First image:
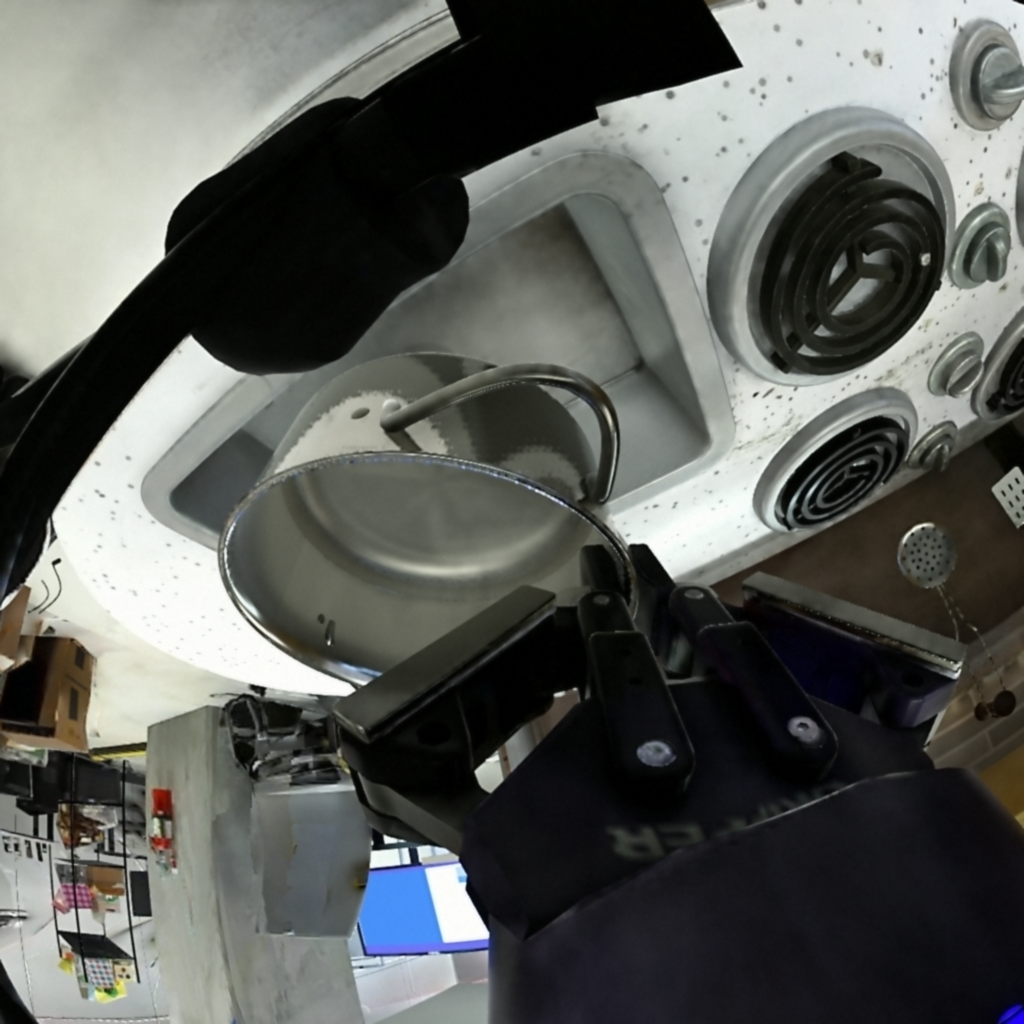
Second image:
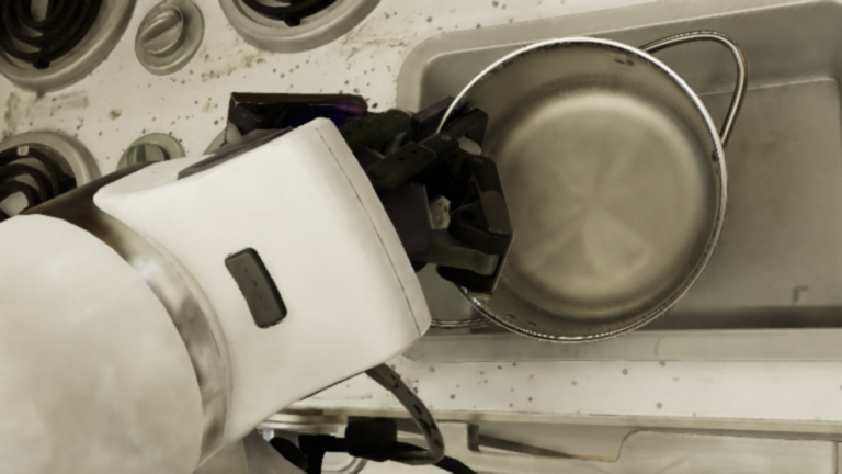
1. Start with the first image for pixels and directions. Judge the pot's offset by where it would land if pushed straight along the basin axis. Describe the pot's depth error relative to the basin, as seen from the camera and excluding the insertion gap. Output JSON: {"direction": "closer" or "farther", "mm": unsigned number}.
{"direction": "closer", "mm": 22}

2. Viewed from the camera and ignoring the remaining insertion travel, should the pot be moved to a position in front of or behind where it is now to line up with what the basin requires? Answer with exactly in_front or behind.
behind

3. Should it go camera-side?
No.

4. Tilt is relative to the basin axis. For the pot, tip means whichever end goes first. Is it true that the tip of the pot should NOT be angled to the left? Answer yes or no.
no

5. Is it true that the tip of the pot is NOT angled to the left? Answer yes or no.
yes

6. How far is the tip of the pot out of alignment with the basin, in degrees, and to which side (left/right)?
11 degrees, right

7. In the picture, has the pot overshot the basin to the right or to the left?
It has overshot to the left.

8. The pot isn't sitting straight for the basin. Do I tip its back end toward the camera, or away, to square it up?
Away

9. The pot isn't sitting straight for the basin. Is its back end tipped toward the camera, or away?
Toward

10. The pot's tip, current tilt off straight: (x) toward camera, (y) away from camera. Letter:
y
